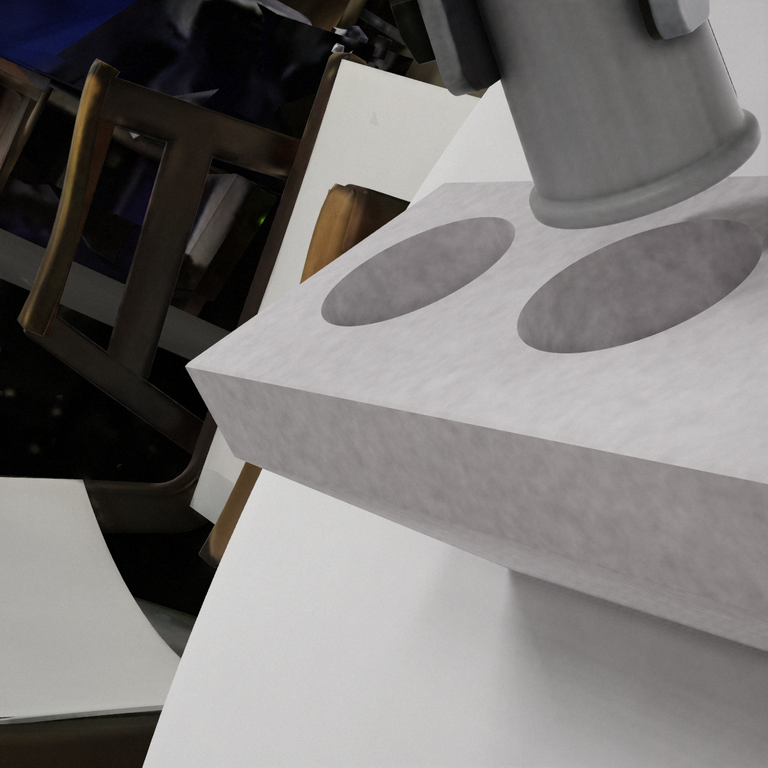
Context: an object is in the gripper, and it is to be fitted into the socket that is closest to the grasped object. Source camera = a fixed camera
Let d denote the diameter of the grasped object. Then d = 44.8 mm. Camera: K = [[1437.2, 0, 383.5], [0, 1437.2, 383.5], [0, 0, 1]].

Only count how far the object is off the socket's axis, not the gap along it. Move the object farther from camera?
No
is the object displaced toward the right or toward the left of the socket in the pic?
toward the right
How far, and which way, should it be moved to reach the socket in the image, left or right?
9.0 mm left
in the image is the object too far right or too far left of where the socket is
too far right
